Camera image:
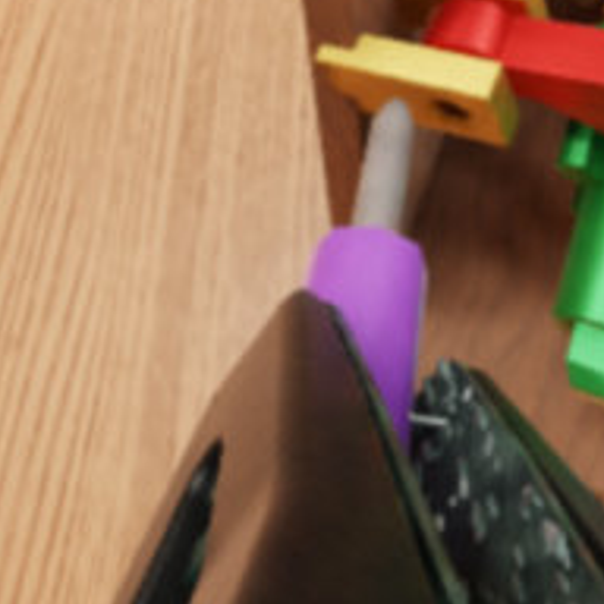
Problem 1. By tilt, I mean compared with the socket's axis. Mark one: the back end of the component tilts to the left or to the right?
right

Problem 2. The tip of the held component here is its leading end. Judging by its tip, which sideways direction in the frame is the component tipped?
Left

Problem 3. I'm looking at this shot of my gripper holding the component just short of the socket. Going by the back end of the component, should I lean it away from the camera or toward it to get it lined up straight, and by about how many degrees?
Away from the camera, 24°

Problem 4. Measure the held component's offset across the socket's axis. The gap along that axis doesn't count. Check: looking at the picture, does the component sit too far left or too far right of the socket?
Too far left

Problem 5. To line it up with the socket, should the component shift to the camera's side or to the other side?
the other side
